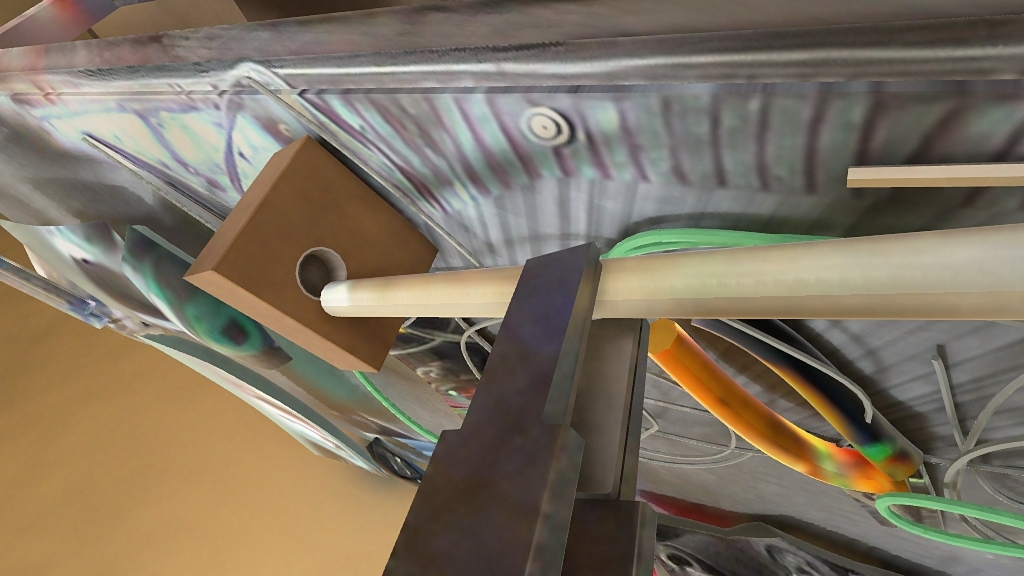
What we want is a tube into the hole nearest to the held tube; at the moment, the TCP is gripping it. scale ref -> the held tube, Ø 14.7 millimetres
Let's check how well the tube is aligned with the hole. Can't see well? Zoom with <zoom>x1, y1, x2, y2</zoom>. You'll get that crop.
<zoom>280, 220, 430, 370</zoom>
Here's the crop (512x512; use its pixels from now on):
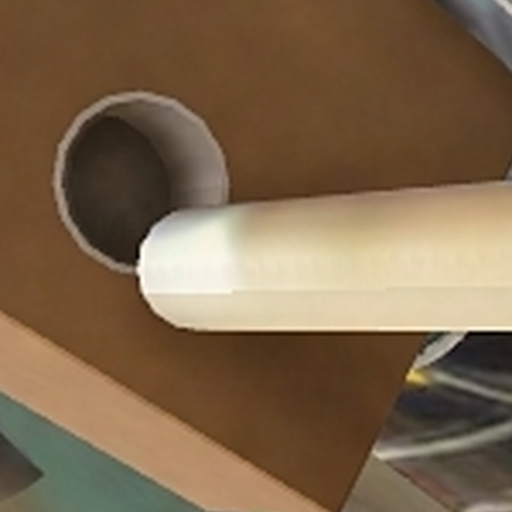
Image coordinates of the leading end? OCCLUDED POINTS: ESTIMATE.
[192, 268]
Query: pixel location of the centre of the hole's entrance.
[144, 183]
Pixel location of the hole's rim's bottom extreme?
[157, 267]
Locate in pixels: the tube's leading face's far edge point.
[246, 259]
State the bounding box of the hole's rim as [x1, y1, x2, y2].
[62, 100, 221, 266]
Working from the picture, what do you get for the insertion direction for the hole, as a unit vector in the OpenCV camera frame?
[-0.73, 0.07, 0.68]
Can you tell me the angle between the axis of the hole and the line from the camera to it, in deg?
27 degrees
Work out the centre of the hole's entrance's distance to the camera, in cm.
23.4 cm
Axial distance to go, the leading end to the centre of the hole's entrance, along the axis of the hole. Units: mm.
2 mm
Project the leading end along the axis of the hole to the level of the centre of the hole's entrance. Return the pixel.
[183, 269]
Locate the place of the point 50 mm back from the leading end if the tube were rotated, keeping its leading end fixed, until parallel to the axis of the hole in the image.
[432, 243]
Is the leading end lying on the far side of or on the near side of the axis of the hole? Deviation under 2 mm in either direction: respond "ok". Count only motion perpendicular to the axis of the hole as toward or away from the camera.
far side
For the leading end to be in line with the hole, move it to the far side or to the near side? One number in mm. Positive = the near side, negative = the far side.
3
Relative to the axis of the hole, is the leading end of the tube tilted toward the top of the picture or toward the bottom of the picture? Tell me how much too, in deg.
up, 2 degrees
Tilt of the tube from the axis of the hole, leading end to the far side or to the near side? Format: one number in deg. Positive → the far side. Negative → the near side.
-1
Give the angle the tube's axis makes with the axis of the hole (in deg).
2 degrees
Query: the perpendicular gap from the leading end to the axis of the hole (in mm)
12 mm
